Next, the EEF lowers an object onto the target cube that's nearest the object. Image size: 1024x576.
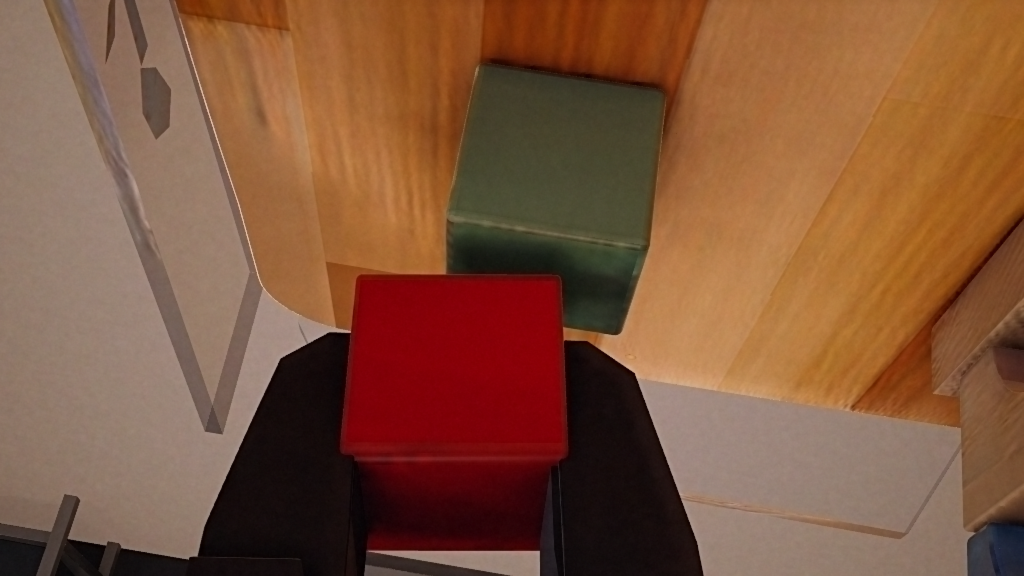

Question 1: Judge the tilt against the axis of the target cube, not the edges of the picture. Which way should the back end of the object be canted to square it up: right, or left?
It should be canted left.

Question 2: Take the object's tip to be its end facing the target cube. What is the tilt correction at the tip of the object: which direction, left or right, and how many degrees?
Right, 8°

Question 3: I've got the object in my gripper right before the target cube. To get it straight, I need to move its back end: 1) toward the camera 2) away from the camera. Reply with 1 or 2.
2

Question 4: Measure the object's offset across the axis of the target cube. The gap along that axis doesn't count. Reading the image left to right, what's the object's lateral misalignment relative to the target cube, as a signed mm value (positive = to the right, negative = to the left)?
-10.4 mm

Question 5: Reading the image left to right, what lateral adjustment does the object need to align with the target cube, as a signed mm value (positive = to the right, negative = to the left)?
+10.4 mm

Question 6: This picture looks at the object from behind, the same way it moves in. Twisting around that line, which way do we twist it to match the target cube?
Clockwise.
